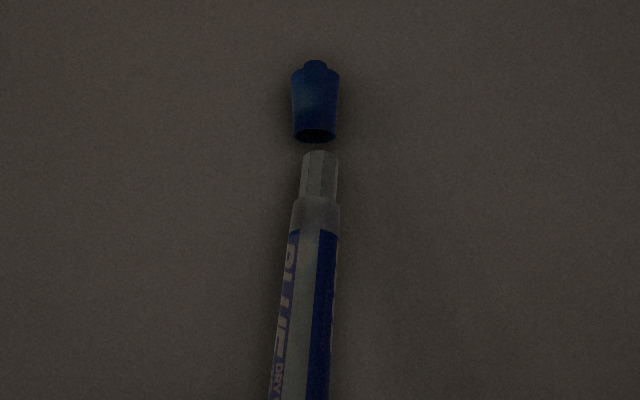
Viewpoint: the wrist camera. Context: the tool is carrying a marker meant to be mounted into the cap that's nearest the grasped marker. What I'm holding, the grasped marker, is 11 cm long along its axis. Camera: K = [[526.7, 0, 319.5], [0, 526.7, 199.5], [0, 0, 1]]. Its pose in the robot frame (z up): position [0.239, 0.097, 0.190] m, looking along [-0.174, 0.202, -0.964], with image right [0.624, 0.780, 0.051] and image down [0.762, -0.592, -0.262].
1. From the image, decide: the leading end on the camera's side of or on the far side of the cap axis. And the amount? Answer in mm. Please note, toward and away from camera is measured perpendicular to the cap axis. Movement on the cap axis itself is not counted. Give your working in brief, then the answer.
Leading end at (321, 159), cap at (314, 136)
Gap along the axis ≈ 9.8 mm
Pushed straight in, it lands at (321, 133)
Its miss has a component of 2.5 px towards the camera
Scale that way ≈ 1.03 px/mm
Offset = 2.5 / 1.03 = 2.4 mm
Final answer: 2.4 mm to the camera's side
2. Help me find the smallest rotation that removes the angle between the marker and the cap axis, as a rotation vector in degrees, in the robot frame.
[7, 9, 5]
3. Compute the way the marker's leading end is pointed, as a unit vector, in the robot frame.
[-0.70, 0.68, -0.20]
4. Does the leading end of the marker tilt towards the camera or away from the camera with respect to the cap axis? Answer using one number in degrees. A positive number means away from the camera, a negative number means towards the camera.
12
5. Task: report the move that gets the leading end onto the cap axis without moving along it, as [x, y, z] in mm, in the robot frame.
[-1.5, -1.8, -2.6]
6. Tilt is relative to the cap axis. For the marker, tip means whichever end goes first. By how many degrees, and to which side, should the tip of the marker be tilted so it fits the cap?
4° to the left
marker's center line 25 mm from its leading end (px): (315, 222)
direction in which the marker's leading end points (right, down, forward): [0.08, -0.89, 0.45]
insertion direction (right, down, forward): [0.01, -0.97, 0.26]
